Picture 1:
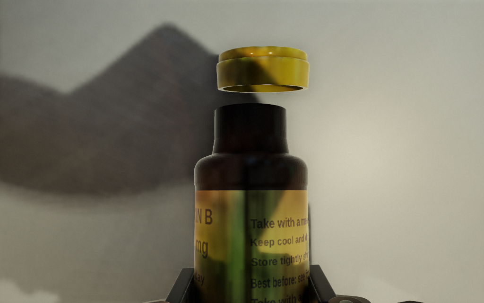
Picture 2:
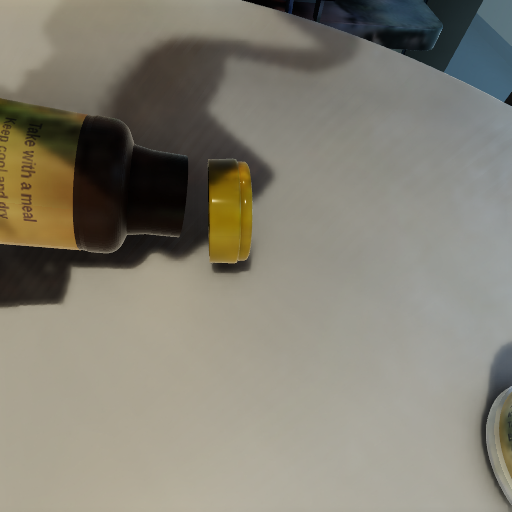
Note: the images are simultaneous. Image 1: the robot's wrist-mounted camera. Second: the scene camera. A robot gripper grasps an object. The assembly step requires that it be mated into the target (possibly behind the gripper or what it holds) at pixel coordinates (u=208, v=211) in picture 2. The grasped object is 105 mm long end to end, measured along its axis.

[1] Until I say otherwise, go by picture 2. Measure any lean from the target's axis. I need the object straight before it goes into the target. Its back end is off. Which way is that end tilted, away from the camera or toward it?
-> Toward the camera.
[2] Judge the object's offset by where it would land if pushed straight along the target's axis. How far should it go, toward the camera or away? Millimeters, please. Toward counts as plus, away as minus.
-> +1.7 mm
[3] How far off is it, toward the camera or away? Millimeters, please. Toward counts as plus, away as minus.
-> -1.7 mm
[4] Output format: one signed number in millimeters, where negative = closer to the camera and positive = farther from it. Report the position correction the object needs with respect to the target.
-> -1.7
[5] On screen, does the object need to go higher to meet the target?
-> No
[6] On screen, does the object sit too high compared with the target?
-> Yes
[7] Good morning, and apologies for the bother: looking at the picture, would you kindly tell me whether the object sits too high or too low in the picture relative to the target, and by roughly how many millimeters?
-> Too high, by 5.8 mm
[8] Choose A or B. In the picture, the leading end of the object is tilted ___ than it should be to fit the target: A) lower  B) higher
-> A
